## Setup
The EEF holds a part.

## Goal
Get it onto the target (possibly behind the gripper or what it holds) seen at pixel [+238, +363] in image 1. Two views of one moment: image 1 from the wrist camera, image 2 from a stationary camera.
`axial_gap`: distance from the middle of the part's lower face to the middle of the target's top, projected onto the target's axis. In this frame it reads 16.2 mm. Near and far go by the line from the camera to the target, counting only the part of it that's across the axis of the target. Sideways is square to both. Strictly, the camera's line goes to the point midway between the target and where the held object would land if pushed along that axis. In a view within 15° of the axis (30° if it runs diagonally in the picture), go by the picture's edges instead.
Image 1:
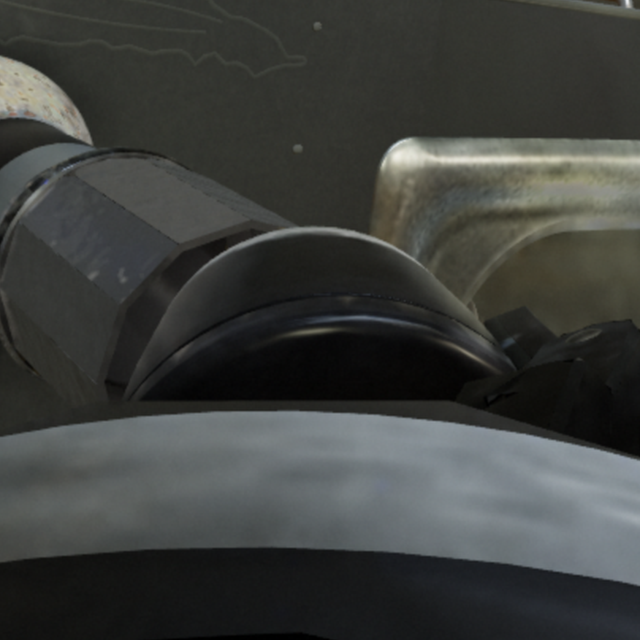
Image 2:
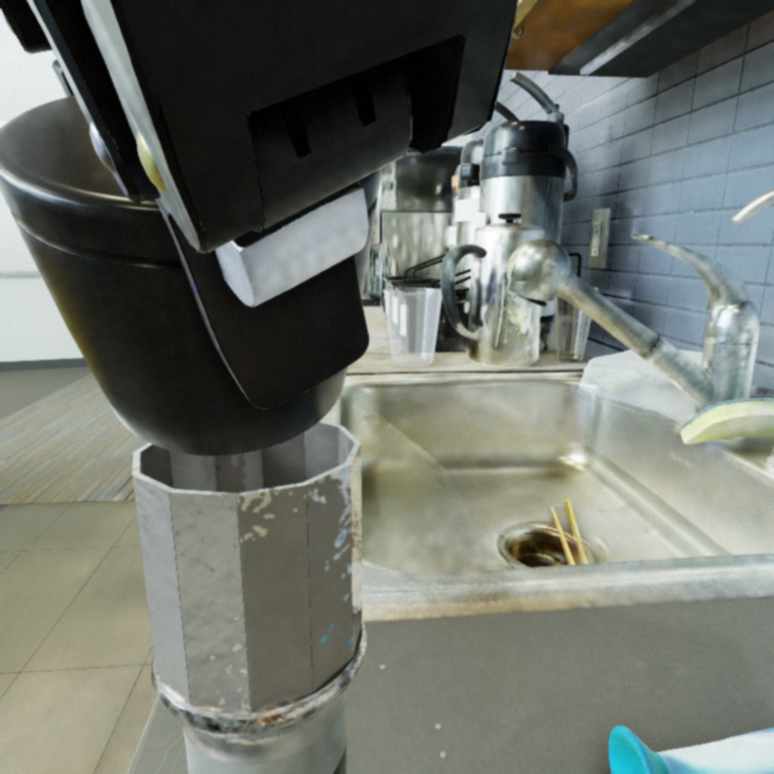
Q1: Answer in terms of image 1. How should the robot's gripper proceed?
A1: Swing the part's back end 17.8 degrees up in the image and 22.3 degrees away from the camera, pivoting on its leading end. Shift the part 5.0 mm down in the image and 1.3 mm towards the camera. Then push it straight on.
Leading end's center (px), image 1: (312, 378)
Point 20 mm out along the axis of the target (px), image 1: (300, 410)
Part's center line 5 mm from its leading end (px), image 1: (313, 391)
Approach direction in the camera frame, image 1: [-0.57, -0.31, 0.76]
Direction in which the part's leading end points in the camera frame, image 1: [-0.12, -0.33, 0.93]
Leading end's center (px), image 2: (232, 373)
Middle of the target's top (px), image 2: (249, 447)
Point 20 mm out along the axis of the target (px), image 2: (244, 359)
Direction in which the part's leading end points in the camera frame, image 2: [-0.09, 0.74, 0.67]
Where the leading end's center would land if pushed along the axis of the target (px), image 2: (237, 441)
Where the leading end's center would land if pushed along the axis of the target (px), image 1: (261, 343)
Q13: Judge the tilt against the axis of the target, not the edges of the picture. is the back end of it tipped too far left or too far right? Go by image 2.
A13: left
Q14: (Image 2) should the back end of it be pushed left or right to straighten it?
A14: right
